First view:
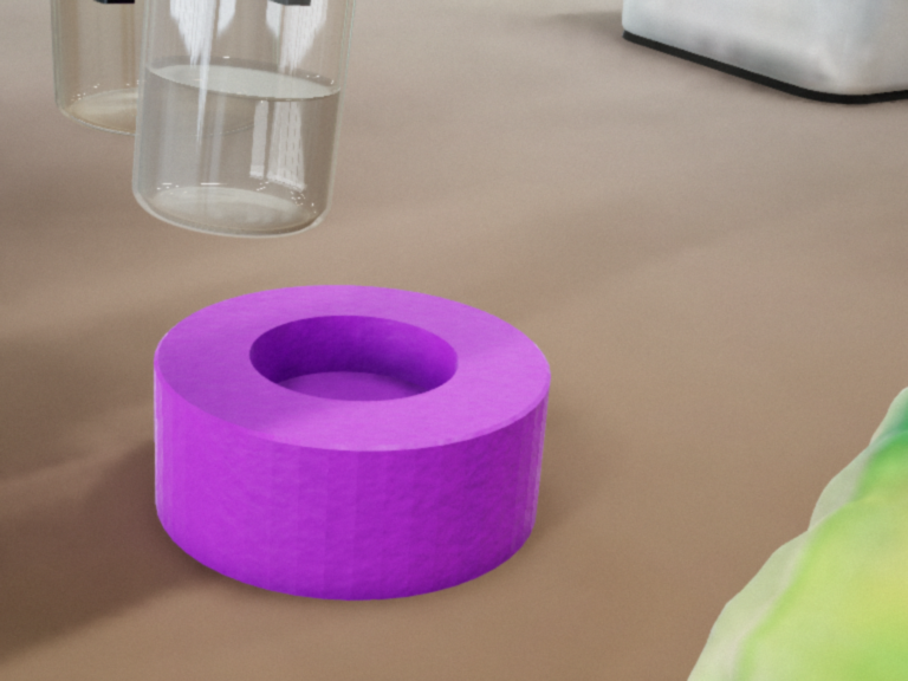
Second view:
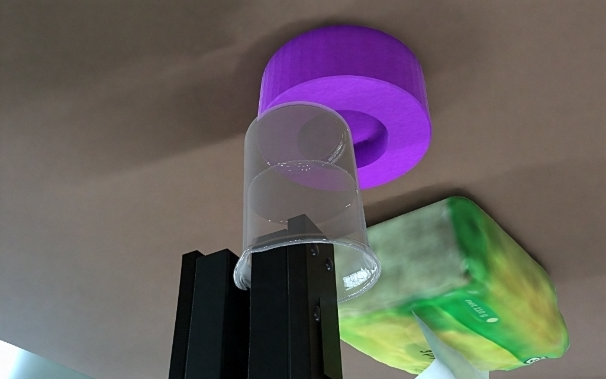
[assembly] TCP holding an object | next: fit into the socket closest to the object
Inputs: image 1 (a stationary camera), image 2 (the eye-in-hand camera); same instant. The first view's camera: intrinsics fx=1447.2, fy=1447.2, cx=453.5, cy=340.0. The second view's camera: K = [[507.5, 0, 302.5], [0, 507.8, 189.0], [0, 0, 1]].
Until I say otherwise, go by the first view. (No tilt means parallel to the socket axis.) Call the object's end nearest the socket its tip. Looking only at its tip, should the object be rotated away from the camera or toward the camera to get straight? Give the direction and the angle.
Away from the camera, 3°
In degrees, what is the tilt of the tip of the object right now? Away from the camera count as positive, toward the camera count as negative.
-3°
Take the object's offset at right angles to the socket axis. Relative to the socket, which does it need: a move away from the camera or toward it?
toward
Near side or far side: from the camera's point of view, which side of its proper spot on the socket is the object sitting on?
Far side
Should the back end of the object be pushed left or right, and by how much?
Left, 4°
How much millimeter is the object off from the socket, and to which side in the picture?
21.4 mm to the left
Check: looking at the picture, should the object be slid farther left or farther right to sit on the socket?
Farther right
